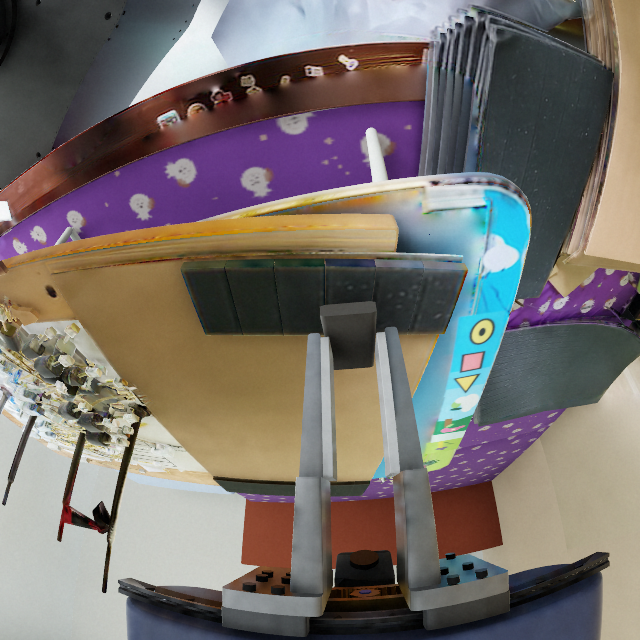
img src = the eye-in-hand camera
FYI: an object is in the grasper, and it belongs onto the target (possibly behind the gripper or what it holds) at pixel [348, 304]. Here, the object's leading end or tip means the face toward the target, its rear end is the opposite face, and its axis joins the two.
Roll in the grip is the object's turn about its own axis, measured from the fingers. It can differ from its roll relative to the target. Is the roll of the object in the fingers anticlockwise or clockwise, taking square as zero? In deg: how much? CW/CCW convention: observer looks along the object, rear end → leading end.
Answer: 0.0 degrees
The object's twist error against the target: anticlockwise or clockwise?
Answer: The twist error is anticlockwise.
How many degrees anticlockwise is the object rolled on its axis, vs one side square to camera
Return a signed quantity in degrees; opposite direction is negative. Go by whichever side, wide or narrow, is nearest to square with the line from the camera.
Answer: 0.0
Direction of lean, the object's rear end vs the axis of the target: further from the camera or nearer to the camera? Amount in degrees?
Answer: 10.0 degrees further
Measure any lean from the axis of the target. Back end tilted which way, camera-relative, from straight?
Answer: Away from the camera.
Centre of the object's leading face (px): [350, 335]
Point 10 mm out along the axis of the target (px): [349, 321]
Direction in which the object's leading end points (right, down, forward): [-0.02, -0.83, 0.56]
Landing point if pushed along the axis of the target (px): [347, 304]
